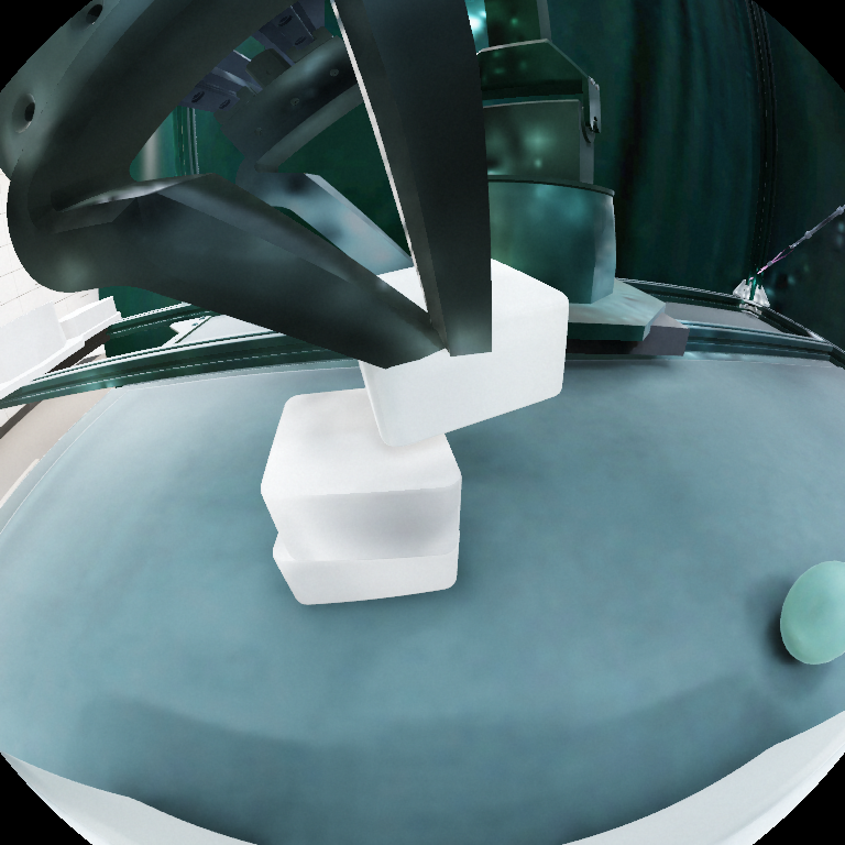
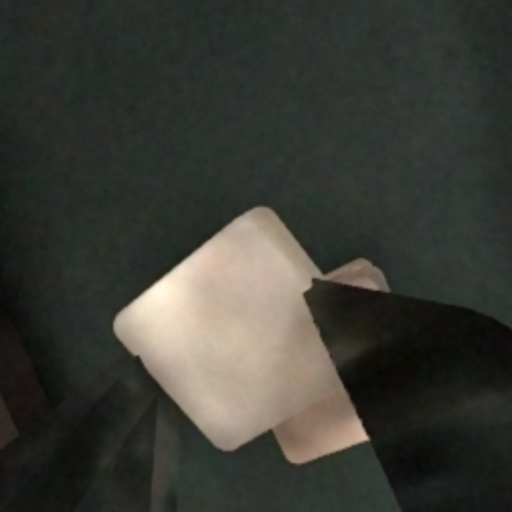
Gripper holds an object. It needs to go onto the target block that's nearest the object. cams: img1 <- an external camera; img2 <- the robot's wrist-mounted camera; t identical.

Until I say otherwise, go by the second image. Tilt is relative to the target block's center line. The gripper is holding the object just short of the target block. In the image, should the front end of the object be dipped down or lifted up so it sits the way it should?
down

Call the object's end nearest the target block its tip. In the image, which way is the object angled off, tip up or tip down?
Tip up

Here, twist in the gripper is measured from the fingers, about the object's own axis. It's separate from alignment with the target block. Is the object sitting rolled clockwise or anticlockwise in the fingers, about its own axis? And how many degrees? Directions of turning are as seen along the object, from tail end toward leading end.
Anticlockwise, 16 deg

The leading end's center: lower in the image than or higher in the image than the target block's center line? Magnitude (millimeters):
Higher, 16.2 mm

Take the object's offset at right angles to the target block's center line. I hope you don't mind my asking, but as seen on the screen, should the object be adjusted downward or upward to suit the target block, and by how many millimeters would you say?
Downward, 16.2 mm

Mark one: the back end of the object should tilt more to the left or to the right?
left

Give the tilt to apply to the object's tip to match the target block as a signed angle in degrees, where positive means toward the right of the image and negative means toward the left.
+7°

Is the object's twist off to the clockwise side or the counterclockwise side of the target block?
counterclockwise

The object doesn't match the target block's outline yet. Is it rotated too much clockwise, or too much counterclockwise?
It's rotated too much counterclockwise.
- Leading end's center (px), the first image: x=448, y=373
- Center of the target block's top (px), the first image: x=355, y=428
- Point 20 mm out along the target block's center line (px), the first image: x=343, y=344
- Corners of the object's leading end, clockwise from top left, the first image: x=350, y=360, x=485, y=324, x=570, y=393, x=387, y=454
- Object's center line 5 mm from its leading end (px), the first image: x=446, y=355
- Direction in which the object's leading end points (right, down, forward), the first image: [0.12, 0.77, 0.63]
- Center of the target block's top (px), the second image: x=327, y=378
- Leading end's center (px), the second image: x=252, y=317
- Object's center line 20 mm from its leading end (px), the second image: x=237, y=344
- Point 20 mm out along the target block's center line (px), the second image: x=313, y=407
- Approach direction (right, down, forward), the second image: [0.28, -0.26, 0.92]
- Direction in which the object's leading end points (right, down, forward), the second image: [0.16, -0.31, 0.94]
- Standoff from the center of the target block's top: 7.2 mm
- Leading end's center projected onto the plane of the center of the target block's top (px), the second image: x=260, y=311
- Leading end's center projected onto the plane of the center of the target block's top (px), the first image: x=448, y=400
